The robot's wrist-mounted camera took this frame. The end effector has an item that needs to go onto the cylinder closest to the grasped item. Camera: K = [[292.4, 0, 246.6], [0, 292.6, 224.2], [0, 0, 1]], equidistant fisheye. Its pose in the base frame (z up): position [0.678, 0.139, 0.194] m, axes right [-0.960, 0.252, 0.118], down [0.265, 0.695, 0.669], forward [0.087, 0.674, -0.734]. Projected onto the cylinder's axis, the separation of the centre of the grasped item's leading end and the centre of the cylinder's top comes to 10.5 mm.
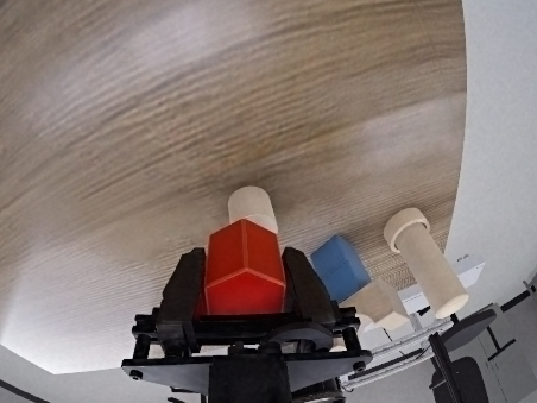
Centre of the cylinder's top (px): (255, 233)
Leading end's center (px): (243, 249)
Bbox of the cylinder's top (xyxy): [231, 215, 278, 249]
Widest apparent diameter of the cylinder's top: 47 px
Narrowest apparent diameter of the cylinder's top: 33 px
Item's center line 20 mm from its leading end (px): (244, 273)
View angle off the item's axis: 40 degrees
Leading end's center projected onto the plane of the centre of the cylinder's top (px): (241, 236)
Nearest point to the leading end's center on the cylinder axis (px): (257, 245)
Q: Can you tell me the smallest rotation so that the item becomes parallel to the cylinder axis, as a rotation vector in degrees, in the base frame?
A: [-8, -2, 0]
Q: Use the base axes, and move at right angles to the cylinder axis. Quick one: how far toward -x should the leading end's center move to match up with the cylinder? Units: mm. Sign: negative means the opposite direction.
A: 8.5
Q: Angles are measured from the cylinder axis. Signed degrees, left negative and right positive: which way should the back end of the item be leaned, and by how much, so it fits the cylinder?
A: +3°
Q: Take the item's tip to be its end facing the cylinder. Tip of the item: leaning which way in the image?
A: Right
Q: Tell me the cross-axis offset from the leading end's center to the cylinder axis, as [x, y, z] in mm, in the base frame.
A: [-8.5, 0.5, 0.0]
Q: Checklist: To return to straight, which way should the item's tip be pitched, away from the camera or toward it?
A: The tip should be pitched 7° toward the camera.
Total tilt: 8 degrees
